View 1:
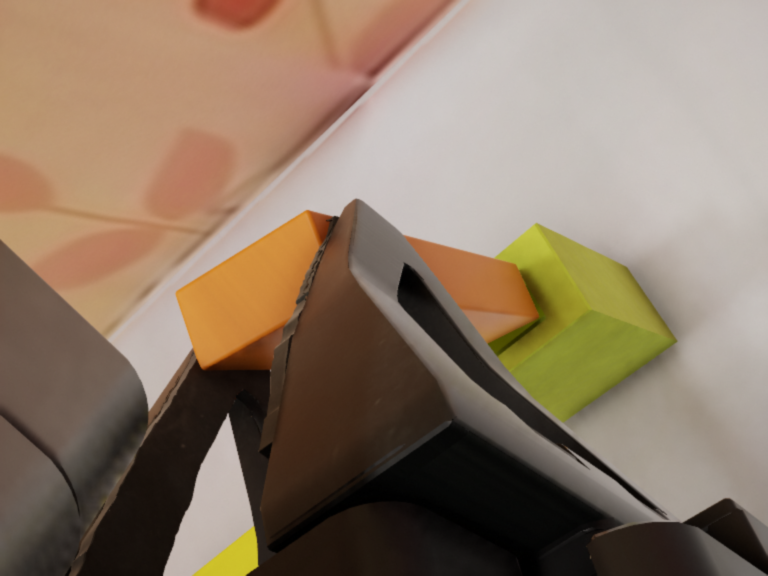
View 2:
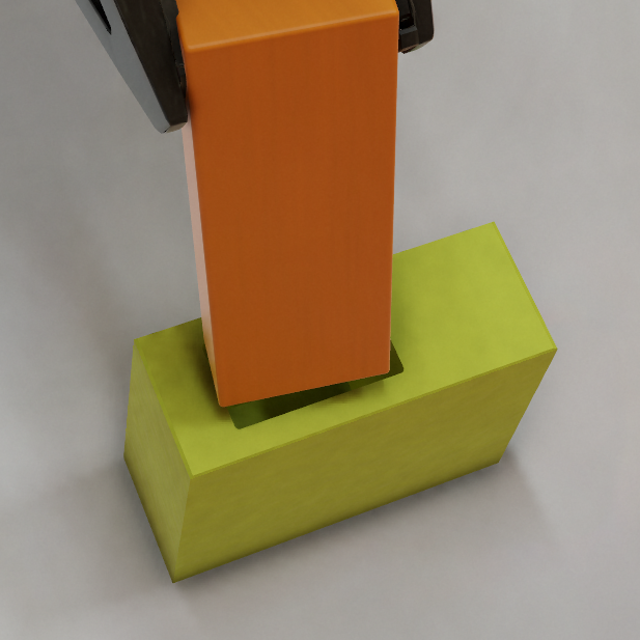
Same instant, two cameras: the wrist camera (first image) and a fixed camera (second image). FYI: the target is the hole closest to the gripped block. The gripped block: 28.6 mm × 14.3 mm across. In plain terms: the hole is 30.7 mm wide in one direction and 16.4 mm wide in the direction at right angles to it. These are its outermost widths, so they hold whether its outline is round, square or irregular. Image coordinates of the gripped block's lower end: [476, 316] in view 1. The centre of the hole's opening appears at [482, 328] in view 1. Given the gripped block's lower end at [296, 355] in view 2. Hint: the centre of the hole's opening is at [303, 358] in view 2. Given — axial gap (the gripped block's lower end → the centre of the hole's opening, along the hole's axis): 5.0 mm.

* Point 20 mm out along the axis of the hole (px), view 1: [436, 315]
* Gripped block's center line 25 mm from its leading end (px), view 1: [431, 311]
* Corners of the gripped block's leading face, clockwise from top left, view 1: [416, 315], [516, 262], [540, 317], [438, 368]
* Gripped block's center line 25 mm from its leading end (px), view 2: [292, 269]
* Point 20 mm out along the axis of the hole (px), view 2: [316, 307]
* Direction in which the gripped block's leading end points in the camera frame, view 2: [-0.02, 0.61, 0.79]
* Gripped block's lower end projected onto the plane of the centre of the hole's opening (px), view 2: [293, 367]
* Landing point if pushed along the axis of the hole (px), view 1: [487, 319]

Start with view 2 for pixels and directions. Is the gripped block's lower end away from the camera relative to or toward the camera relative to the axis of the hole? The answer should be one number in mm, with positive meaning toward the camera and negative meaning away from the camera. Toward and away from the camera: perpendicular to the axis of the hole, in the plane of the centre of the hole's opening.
+2.2

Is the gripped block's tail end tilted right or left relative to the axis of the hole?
Left

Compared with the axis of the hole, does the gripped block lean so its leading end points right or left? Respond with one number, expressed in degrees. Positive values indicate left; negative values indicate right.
-8.9

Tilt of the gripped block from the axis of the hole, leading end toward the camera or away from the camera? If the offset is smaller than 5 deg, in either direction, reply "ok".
Toward

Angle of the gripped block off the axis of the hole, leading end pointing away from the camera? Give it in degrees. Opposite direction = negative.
-6.5

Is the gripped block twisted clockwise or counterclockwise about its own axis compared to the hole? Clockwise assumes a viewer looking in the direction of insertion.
Clockwise

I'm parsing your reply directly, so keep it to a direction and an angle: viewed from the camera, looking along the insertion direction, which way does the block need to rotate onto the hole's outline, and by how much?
counterclockwise 10.2°
